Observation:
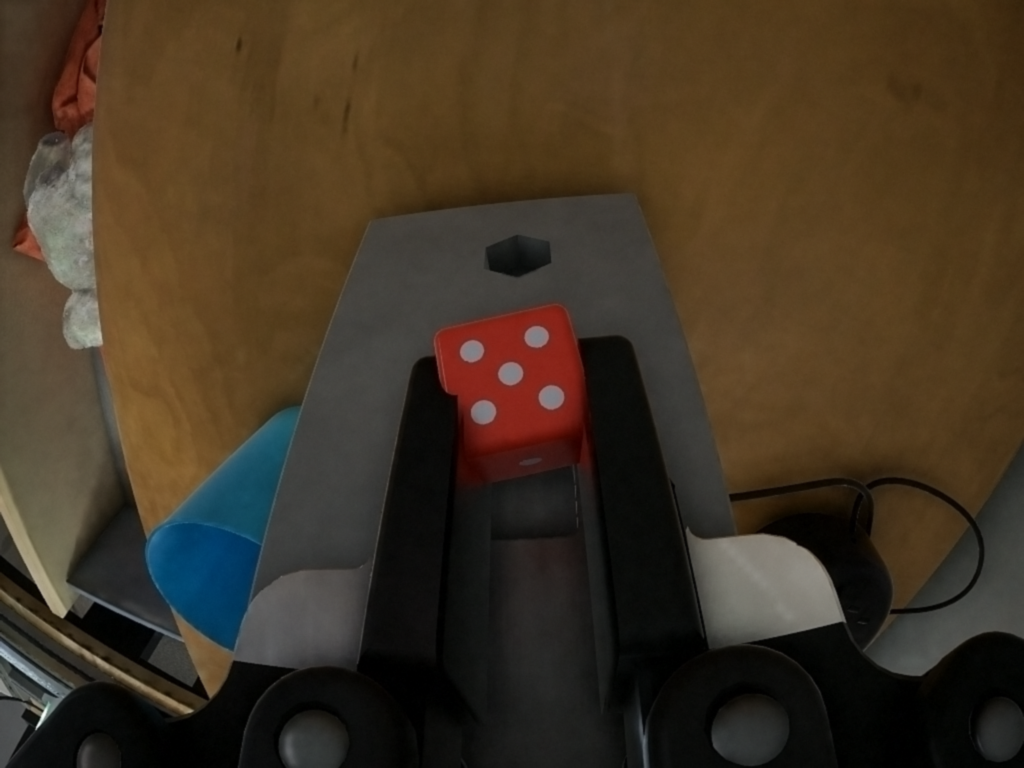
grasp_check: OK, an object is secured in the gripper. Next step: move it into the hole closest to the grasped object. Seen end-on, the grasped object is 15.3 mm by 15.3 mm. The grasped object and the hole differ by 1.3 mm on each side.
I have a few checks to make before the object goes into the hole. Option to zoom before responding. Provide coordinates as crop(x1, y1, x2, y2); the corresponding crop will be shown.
crop(370, 240, 710, 580)
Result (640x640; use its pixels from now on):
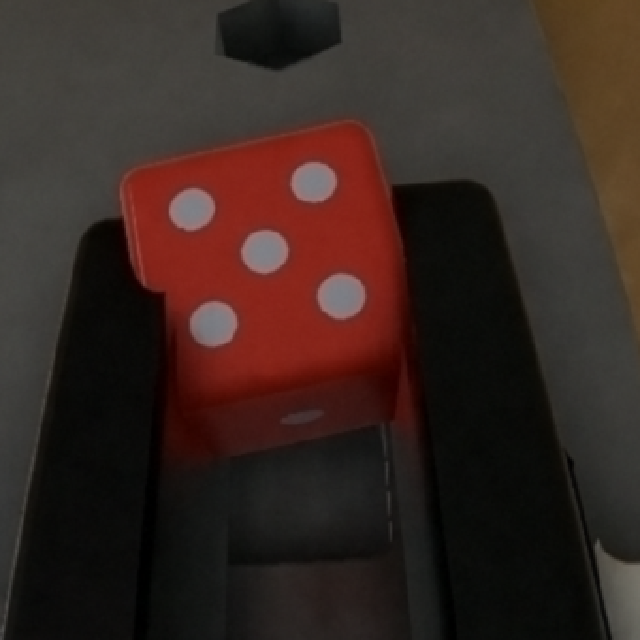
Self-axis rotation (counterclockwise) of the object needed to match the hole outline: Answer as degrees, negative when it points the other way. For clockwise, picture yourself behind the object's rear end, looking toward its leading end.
-9.6
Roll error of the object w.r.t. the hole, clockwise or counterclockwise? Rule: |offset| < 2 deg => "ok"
counterclockwise
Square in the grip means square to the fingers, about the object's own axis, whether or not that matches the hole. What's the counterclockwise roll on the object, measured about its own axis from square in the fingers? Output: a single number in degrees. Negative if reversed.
+8.3
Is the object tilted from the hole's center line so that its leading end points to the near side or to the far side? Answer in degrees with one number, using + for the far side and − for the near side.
+19.5
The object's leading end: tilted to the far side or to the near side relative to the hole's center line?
far side
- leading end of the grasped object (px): [286, 338]
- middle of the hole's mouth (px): [277, 465]
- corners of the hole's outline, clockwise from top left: [176, 383], [380, 370], [393, 557], [163, 567]
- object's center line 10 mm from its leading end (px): [273, 286]
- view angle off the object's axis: 18.7 deg
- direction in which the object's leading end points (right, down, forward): [0.09, 0.37, 0.92]
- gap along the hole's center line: 16.5 mm
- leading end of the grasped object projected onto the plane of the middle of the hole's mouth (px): [307, 461]
